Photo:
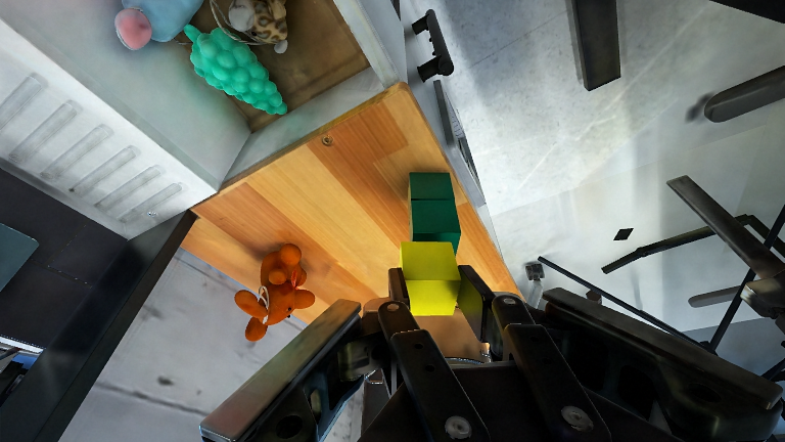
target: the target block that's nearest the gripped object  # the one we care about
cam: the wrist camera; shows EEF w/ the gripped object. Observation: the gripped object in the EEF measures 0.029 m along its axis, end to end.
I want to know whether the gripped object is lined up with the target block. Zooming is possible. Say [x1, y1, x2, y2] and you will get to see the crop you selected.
[370, 180, 490, 300]
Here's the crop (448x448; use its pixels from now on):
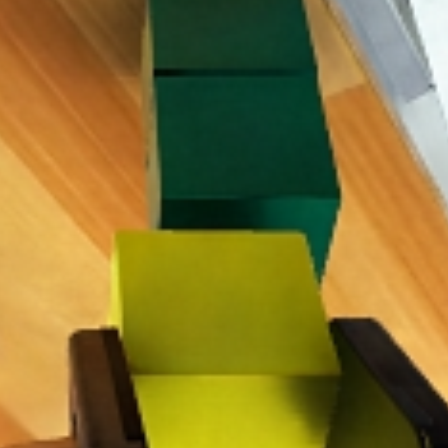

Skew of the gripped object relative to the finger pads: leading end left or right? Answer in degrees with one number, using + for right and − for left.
3

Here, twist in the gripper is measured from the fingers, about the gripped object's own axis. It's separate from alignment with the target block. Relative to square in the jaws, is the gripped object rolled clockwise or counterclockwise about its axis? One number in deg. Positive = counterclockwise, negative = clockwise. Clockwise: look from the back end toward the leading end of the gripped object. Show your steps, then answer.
Across its leading end, its midline runs from (110,297) to (292,298)
Square in the fingers, that would run from (110,299) to (292,296)
So it's rolled about 1° clockwise
Answer: -1

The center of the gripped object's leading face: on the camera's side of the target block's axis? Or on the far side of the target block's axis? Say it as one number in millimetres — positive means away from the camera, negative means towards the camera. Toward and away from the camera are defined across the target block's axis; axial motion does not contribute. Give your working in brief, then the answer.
Leading end at (201,297), target block at (243,255)
Gap along the axis ≈ 10.8 mm
Pushed straight on, it lands at (196,245)
Its miss has a component of 14.6 px towards the camera
Scale that way ≈ 3.81 px/mm
Offset = 14.6 / 3.81 = 3.8 mm
Answer: -3.8

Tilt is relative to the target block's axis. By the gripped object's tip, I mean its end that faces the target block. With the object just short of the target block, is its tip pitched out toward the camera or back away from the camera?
Back away from the camera

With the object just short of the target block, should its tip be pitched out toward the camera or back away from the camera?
Out toward the camera

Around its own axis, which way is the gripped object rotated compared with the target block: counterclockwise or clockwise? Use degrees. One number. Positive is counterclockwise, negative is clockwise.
-2

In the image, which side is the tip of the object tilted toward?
Left

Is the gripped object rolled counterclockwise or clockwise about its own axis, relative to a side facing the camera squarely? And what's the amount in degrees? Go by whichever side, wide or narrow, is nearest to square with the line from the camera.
Clockwise, 11°

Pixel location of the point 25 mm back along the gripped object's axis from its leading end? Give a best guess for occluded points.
(220,420)

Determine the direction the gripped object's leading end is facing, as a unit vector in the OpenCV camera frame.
[-0.03, -0.60, 0.80]

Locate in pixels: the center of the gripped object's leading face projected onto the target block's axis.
(249,308)

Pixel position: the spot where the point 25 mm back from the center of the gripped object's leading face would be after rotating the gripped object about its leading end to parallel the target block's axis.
(213,436)
